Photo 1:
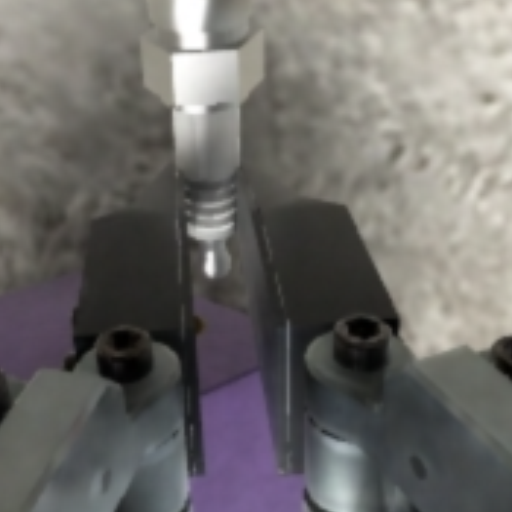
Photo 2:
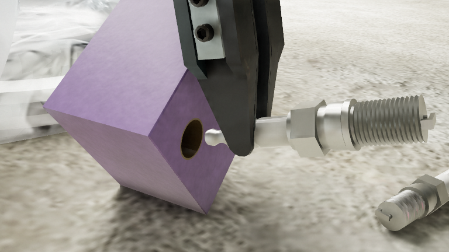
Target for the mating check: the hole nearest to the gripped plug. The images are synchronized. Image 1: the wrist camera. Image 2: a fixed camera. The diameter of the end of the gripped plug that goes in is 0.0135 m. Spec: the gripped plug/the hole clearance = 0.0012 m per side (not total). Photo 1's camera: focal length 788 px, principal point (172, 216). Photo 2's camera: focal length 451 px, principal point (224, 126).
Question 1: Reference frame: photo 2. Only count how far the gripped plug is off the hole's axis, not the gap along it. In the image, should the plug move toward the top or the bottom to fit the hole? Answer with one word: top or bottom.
bottom

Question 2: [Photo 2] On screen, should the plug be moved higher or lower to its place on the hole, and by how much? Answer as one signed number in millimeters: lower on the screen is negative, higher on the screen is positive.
-2.2 mm

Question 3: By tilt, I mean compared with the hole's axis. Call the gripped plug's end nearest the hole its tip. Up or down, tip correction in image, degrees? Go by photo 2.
Up 16°

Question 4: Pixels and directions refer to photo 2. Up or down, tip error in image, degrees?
Down 16°

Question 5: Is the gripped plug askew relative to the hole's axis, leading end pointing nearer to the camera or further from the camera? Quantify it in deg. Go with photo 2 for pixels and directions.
Further, 9°

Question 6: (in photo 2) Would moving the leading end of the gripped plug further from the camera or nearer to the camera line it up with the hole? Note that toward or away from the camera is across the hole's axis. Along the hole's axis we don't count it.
Further

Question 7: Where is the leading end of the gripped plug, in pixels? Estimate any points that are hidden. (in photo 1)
(213, 269)

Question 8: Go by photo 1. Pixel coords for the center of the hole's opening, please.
(162, 327)

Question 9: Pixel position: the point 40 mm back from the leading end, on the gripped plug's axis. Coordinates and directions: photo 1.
(203, 57)

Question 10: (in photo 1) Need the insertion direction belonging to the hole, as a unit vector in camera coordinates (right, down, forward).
[0.08, 0.96, 0.25]

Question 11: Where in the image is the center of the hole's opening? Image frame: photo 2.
(192, 139)

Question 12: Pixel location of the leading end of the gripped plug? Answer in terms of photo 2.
(209, 137)

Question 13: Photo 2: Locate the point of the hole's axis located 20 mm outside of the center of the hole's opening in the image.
(236, 150)

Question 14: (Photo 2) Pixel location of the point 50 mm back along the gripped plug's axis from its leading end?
(343, 125)

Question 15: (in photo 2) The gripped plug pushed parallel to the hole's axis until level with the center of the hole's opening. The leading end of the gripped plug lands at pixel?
(177, 129)

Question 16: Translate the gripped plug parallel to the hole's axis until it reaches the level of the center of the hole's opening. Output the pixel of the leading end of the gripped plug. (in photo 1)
(218, 340)
